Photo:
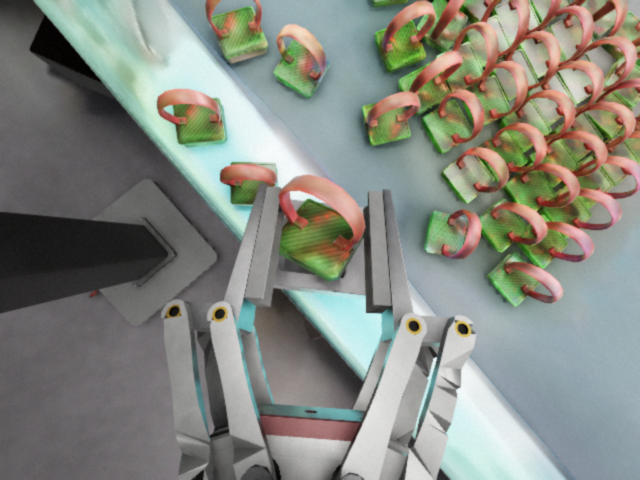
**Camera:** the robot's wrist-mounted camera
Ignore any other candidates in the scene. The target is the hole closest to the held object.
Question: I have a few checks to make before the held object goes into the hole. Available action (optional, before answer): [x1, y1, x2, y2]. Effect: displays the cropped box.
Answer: [250, 170, 400, 320]
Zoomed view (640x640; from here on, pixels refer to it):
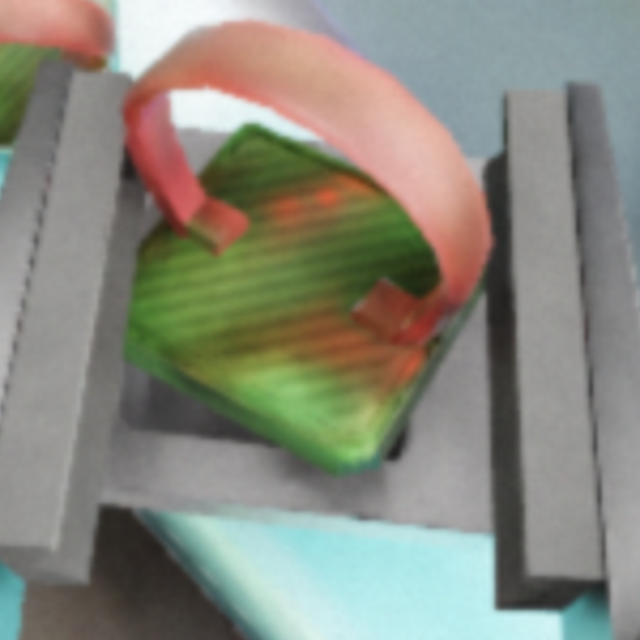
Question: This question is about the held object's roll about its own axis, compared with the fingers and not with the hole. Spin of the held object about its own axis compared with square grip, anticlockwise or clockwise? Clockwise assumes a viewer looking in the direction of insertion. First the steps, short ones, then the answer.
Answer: Across its leading end, its midline runs from (173, 243) to (435, 375)
Square in the fingers, that would run from (148, 299) to (451, 314)
So it's rolled about 28° clockwise
=> clockwise
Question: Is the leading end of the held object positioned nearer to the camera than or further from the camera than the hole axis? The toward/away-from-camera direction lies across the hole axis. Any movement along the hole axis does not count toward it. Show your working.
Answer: Leading end at (298, 307), hole at (278, 310)
Gap along the axis ≈ 11.3 mm
Pushed straight in, it lands at (300, 326)
Its miss has a component of 17.9 px nearer to the camera
Scale that way ≈ 6.04 px/mm
Offset = 17.9 / 6.04 = 3.0 mm
=> nearer
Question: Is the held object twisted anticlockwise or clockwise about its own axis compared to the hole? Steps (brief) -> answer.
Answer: Across its leading end, its midline runs from (173, 243) to (435, 375)
Matched to the hole, that would run from (149, 291) to (451, 323)
So it's rolled about 24° clockwise
=> clockwise
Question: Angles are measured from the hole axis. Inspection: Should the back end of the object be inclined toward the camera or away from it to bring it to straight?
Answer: The back end should be inclined 16° toward the camera.
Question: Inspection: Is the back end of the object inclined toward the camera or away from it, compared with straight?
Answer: The back end is inclined 16° away from the camera.
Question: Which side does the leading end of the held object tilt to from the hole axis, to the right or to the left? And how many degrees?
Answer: 3 degrees left
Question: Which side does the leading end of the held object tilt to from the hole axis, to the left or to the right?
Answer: left
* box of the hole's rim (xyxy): [96, 170, 450, 465]
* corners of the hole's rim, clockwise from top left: (143, 170), (450, 203), (427, 465), (96, 425)
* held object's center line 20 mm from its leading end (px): (298, 225)
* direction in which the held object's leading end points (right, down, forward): [0.01, 0.54, 0.84]
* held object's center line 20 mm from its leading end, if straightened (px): (295, 264)
